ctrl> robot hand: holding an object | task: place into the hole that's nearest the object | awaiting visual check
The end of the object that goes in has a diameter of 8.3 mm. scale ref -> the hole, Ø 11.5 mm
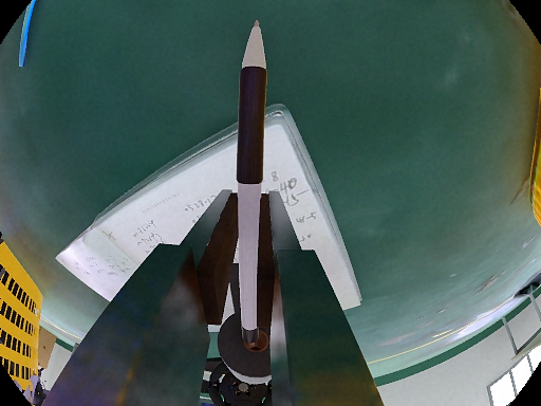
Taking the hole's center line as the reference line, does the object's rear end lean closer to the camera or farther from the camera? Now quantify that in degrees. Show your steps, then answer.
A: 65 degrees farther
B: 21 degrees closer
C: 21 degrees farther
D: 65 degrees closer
If it were straight, the object would be seen about 16° from end-on
It's seen about 37° from end-on
Its rear end leans 37 - 16 = 21° farther from the camera, so its leading end points closer to the camera
So: C

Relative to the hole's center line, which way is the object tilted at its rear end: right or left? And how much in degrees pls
2 degrees left

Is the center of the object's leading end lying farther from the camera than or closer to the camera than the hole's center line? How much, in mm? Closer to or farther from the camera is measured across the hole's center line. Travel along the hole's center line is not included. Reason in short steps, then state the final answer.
Leading end at (250, 338), hole at (256, 340)
Gap along the axis ≈ 7.0 mm
Pushed straight in, it lands at (250, 341)
Its miss has a component of 1.0 px closer to the camera
Scale that way ≈ 1.67 px/mm
Offset = 1.0 / 1.67 = 0.6 mm
So: 0.6 mm closer
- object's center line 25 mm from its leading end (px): (249, 305)
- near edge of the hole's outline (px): (256, 350)
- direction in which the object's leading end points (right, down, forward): [-0.04, 0.96, 0.29]
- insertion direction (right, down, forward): [-0.08, 0.78, 0.62]
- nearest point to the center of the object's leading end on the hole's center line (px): (256, 337)
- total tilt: 21 degrees
